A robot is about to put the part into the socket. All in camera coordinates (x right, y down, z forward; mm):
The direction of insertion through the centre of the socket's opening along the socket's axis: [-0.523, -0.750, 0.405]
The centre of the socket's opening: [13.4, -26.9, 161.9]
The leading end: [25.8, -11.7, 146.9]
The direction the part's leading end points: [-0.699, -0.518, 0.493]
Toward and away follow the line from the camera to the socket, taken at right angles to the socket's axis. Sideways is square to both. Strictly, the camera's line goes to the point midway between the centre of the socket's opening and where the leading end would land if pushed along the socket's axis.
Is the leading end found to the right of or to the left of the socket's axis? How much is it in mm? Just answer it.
2.5 mm right
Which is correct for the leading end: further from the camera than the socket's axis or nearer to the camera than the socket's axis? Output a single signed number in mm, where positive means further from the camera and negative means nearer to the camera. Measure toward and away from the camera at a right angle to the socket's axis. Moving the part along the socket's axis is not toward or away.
-5.4
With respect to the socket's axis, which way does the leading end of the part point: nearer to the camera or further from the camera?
Further
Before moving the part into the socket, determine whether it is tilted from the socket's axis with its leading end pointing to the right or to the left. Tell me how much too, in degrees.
17° left
